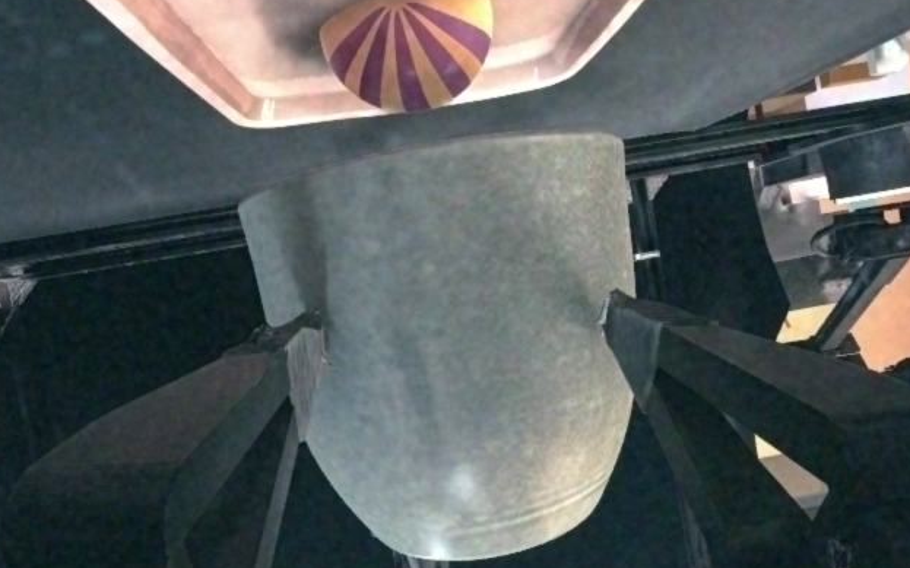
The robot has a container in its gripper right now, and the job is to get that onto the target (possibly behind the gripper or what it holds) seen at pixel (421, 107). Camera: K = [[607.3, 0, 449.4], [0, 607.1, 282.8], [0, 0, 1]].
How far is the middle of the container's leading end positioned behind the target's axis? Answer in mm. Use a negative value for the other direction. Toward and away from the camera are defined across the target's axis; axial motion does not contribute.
+1.6

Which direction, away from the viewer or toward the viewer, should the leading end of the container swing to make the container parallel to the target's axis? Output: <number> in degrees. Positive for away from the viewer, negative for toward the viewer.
0

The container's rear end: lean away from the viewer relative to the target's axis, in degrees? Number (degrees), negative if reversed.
0

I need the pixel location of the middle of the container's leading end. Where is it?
[433, 178]

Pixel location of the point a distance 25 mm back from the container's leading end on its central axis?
[445, 252]

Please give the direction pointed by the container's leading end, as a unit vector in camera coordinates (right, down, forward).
[-0.16, -0.99, -0.02]

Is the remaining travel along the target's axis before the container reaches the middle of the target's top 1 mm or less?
no

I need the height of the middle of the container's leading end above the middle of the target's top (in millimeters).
23.7

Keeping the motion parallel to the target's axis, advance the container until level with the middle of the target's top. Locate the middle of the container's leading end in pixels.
[421, 108]
